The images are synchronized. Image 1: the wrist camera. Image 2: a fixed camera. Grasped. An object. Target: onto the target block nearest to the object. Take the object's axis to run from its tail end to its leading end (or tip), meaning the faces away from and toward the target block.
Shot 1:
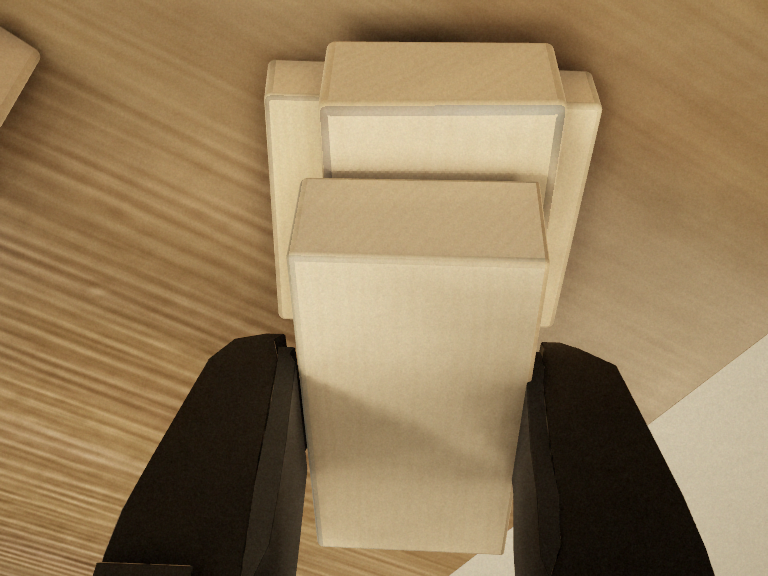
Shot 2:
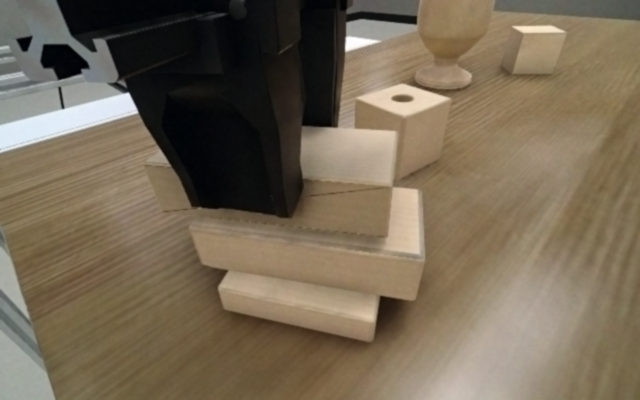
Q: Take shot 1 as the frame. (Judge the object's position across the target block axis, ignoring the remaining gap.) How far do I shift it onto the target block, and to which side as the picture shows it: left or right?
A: 3.0 mm to the right
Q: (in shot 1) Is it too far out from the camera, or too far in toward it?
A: Too far out from the camera, 8.7 mm.
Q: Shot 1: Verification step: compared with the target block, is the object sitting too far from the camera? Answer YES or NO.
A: YES
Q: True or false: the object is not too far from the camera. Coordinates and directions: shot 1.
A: False
